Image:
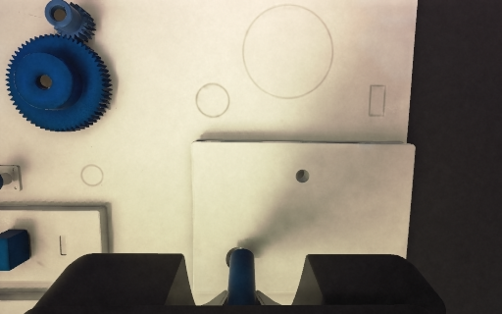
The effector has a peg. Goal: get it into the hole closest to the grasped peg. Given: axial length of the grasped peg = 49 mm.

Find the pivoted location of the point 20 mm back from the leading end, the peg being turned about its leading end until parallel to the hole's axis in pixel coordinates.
(242, 274)
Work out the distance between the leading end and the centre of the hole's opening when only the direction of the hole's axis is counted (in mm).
5.3
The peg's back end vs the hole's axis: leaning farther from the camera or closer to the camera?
Farther
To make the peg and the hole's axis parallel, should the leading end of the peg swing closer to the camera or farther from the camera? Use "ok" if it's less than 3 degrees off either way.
Farther
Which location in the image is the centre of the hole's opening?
(237, 259)
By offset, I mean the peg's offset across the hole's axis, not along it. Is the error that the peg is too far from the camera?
No
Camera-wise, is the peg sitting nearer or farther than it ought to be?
nearer
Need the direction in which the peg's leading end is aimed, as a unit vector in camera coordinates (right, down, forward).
[-0.02, -0.33, 0.94]
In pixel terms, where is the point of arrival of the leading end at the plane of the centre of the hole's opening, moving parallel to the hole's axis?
(242, 253)
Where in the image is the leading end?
(242, 257)
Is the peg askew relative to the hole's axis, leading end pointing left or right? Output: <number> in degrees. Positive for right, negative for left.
1
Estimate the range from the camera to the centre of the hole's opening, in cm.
19.1 cm
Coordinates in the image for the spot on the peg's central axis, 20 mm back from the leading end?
(241, 281)
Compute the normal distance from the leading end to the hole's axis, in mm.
5.2
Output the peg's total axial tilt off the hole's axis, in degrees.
14
